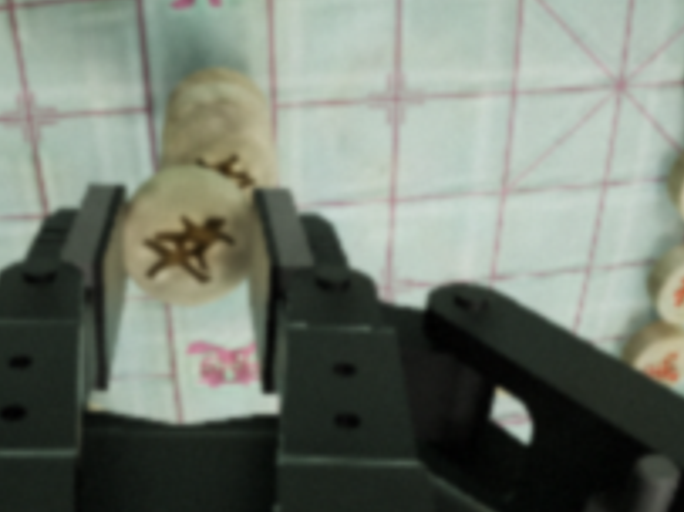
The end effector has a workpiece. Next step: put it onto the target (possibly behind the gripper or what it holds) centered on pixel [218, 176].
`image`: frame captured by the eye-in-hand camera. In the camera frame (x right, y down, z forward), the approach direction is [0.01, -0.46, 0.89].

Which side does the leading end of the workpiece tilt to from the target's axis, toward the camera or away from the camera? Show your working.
If it were straight, the workpiece would be seen about 33° from end-on
It's seen about 23° from end-on
Its rear end leans 33 - 23 = 10° toward the camera, so its leading end points away from the camera
Final answer: away
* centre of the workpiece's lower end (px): (188, 226)
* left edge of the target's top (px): (159, 175)
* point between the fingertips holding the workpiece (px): (188, 249)
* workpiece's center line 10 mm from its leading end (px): (187, 247)
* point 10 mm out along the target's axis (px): (219, 201)
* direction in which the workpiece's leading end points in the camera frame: [-0.01, -0.28, 0.96]
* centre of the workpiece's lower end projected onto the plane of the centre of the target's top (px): (191, 174)
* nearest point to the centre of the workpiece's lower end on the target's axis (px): (219, 228)
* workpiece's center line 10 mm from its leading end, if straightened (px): (187, 256)
